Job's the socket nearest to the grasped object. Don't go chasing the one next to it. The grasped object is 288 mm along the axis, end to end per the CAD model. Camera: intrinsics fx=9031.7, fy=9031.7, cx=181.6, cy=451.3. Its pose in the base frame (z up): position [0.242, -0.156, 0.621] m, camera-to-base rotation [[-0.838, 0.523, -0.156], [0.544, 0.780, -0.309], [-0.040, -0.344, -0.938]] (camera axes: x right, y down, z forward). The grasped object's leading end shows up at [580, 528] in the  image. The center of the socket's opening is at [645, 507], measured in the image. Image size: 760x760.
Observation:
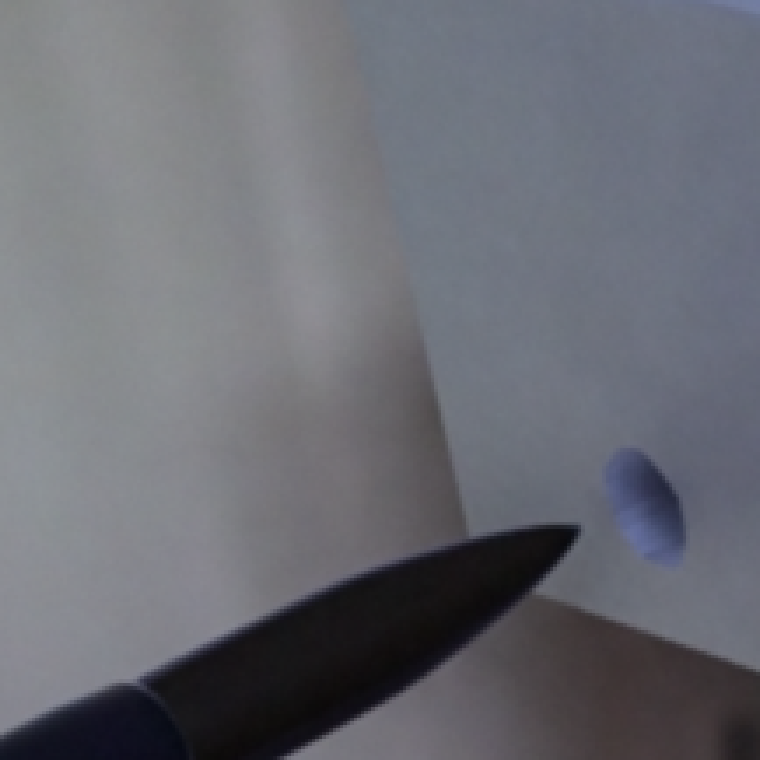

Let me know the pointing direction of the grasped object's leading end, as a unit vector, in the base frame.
[-0.94, -0.02, -0.33]

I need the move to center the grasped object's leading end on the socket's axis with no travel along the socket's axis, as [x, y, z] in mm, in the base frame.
[-2.0, 2.7, 5.7]

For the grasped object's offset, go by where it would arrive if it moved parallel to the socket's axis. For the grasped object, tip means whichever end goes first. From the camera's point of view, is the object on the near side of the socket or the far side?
The far side.

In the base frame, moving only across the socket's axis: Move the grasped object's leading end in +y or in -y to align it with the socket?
+y
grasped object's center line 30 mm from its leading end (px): [218, 713]
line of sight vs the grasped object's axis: 60°
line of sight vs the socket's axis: 60°
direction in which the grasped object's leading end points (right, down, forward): [0.79, -0.39, 0.46]
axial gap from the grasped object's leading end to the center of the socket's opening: 1 mm
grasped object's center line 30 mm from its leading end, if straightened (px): [213, 707]
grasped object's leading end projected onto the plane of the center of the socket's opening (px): [596, 520]
